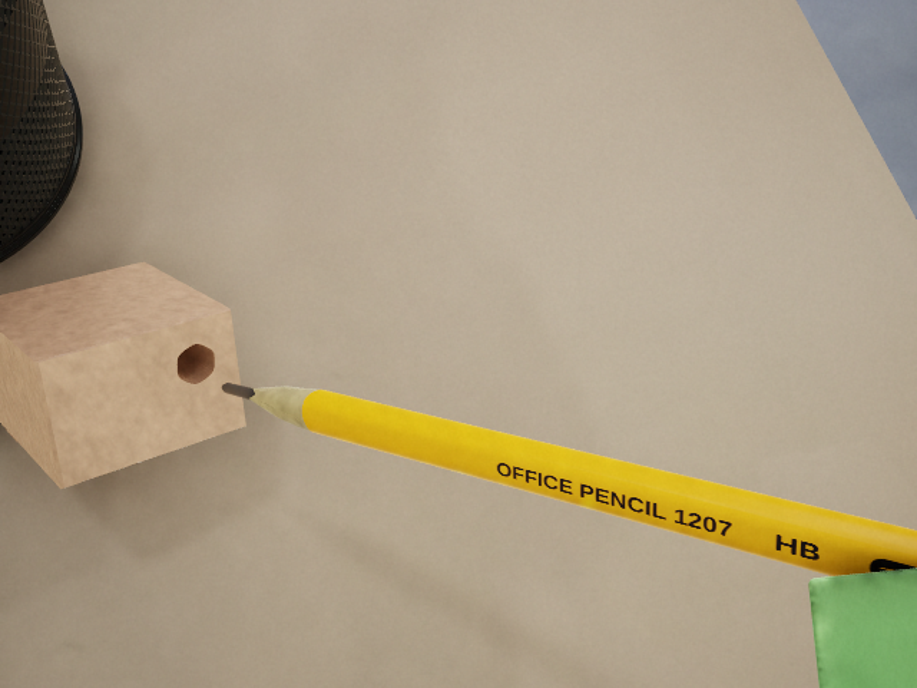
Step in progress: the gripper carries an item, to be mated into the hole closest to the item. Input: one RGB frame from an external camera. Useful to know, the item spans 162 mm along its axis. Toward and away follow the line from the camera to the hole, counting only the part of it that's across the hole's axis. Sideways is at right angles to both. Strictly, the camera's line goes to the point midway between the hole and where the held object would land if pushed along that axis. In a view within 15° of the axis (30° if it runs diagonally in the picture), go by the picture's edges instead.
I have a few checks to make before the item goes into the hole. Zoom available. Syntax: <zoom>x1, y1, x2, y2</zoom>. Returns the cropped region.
<zoom>100, 320, 310, 530</zoom>
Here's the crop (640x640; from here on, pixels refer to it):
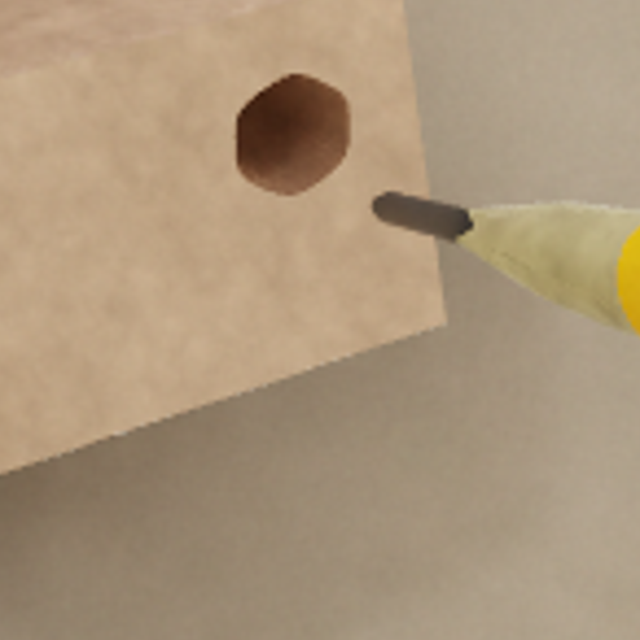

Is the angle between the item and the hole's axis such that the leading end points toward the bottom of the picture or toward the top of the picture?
down

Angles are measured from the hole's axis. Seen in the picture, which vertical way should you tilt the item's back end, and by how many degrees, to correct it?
Down, 12°

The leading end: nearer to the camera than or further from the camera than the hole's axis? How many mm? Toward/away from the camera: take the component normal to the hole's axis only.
nearer, 4 mm

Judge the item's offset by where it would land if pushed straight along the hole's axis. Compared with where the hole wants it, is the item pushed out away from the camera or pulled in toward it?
Pulled in

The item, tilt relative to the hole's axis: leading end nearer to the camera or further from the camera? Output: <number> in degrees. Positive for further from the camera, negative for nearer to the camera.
-4

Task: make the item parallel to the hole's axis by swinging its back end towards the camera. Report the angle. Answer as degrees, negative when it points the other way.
4
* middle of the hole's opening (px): [293, 135]
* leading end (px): [376, 204]
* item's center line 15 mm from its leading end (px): [539, 245]
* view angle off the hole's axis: 31 degrees
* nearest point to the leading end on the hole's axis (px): [427, 223]
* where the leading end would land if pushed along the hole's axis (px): [243, 116]
